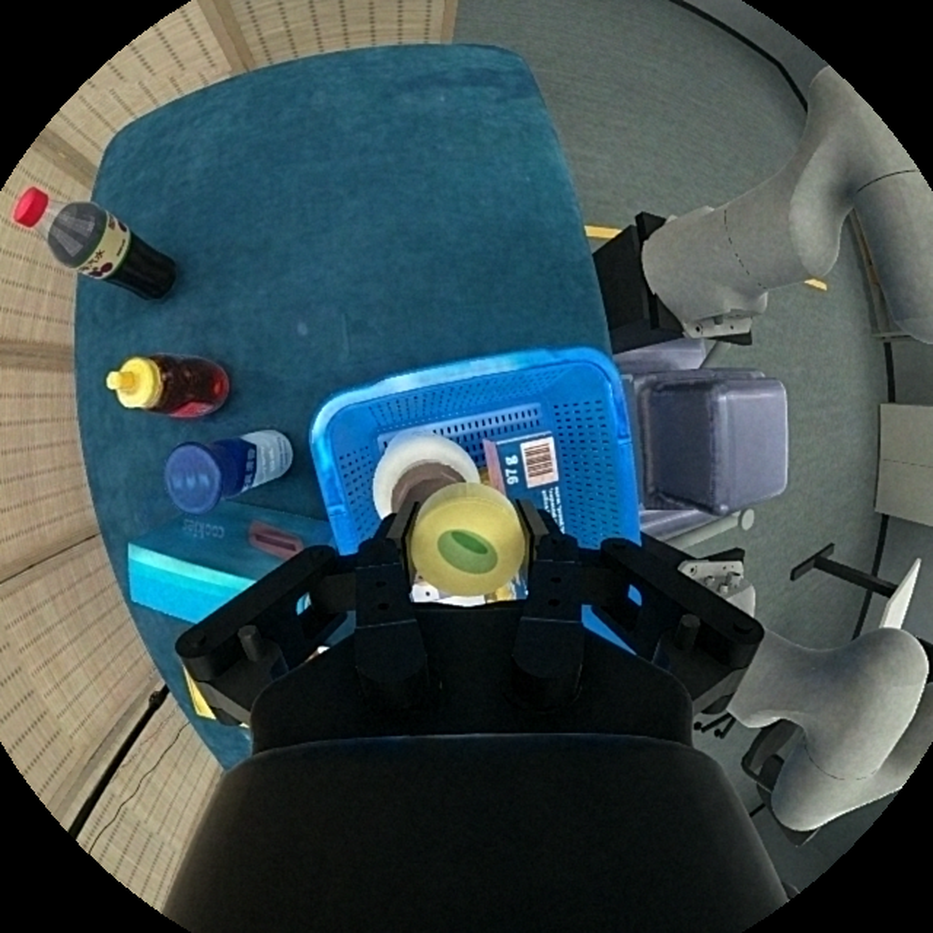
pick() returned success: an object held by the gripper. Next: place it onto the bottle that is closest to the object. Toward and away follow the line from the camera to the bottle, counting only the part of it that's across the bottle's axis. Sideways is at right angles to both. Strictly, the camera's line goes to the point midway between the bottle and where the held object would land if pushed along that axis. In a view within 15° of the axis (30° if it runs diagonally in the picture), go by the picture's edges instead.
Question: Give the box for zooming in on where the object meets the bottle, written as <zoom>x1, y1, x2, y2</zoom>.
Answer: <zoom>370, 430, 570, 630</zoom>
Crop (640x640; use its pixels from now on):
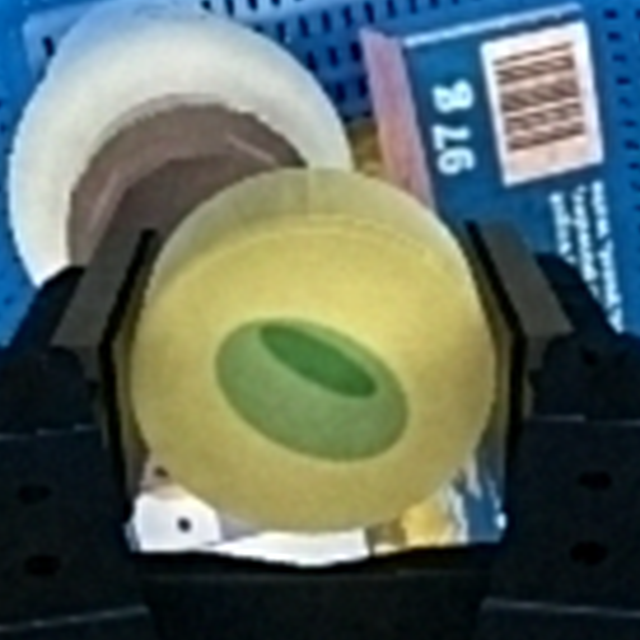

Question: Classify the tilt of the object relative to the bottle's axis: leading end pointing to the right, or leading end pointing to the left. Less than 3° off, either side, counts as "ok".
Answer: right

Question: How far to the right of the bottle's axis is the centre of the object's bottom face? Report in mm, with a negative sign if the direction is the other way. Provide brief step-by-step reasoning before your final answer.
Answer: Leading end at (311, 319), bottle at (207, 260)
Gap along the axis ≈ 31.9 mm
Pushed straight on, it lands at (273, 256)
Its miss has a component of 61.3 px to the right
Scale that way ≈ 6.82 px/mm
Offset = 61.3 / 6.82 = 9.0 mm
Final answer: 9.0

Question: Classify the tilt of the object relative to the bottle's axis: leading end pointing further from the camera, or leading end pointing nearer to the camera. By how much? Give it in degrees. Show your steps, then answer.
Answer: Leading end at (311, 319)
10 mm back along its center line: (312, 358)
If it were straight, that would be at (326, 345)
The difference has a component of 5.8 px further from the camera
At about 8.17 px/mm, that's 5.8 / 8.17 = 0.7 mm
Its back end leans asin(0.7 / 10) = 4° that way, so its leading end points nearer to the camera
Final answer: nearer, 4°

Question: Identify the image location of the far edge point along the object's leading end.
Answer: (374, 447)

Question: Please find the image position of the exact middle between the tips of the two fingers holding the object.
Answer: (311, 310)

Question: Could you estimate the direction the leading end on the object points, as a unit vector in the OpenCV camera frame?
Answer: [-0.01, -0.28, 0.96]

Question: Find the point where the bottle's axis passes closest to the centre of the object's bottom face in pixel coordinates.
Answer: (230, 324)
